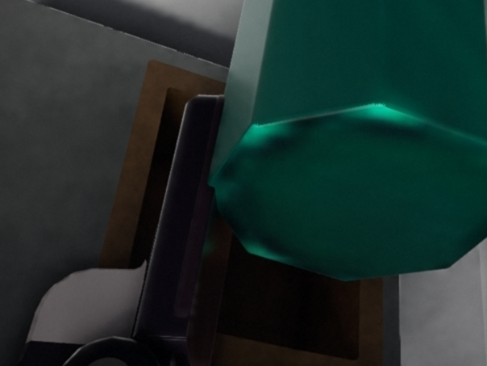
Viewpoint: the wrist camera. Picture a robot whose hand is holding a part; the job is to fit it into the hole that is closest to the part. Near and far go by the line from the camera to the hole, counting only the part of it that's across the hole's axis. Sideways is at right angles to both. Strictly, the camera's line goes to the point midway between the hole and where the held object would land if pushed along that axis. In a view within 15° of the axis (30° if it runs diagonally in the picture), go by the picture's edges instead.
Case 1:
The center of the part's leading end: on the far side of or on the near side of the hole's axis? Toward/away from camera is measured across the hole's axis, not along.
Far side

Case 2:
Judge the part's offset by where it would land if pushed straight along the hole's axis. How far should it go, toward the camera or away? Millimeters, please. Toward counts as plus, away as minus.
+4.3 mm

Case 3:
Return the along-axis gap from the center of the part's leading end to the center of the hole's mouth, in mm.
15.6 mm

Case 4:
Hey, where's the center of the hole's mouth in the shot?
(257, 218)

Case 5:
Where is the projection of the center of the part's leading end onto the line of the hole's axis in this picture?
(296, 174)

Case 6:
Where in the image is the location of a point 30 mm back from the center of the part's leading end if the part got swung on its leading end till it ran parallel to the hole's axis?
(403, 49)

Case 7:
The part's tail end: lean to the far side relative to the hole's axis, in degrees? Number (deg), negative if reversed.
1

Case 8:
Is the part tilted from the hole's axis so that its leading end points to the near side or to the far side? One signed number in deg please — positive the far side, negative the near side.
-1

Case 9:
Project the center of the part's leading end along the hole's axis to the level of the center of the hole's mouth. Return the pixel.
(269, 201)

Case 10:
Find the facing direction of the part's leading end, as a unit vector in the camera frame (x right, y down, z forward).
[-0.46, 0.58, 0.67]

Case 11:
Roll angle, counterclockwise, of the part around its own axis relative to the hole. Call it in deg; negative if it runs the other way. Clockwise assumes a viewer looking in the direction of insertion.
-3

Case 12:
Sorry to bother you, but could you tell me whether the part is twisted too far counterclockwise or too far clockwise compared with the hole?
Clockwise

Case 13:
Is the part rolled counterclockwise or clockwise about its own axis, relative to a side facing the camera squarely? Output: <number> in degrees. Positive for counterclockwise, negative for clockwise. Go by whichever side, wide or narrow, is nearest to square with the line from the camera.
27

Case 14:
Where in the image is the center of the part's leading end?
(309, 156)

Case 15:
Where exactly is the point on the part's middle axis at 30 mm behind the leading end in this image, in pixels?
(404, 45)
